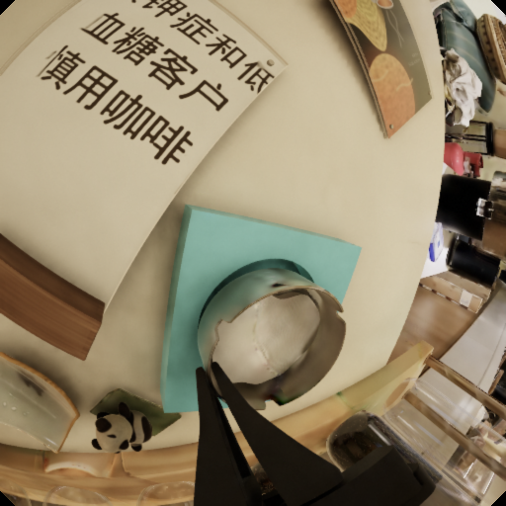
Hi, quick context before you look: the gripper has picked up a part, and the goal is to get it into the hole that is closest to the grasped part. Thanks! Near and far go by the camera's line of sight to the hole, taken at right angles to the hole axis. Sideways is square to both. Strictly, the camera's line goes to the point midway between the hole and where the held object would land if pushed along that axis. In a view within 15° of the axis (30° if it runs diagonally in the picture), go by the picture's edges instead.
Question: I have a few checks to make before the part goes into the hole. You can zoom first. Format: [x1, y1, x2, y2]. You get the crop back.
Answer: [170, 200, 380, 410]
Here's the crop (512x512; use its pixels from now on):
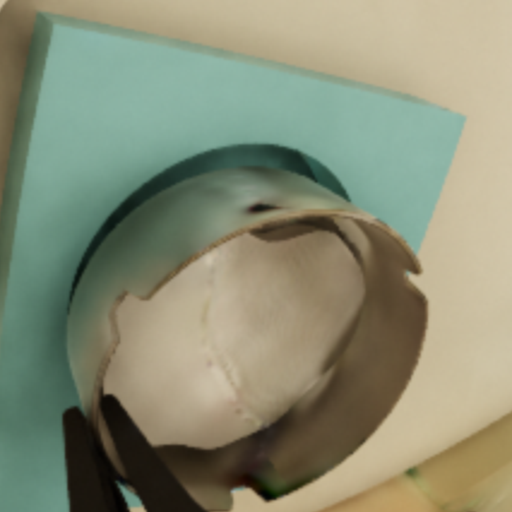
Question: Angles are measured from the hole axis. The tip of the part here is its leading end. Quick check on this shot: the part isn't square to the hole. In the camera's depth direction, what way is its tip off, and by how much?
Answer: Away from the camera, 5°
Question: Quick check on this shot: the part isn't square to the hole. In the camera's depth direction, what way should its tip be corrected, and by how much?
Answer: Toward the camera, 5°
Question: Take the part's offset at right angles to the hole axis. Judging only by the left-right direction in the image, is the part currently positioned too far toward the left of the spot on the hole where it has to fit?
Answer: Yes
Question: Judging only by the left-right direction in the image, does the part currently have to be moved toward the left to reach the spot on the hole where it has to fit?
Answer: No
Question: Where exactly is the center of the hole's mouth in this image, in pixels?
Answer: (227, 296)
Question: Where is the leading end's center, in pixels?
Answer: (225, 316)
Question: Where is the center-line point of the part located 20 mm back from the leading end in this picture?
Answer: (260, 359)
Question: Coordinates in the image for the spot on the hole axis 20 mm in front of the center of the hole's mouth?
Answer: (265, 340)
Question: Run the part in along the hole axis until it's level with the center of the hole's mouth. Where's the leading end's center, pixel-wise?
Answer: (217, 306)
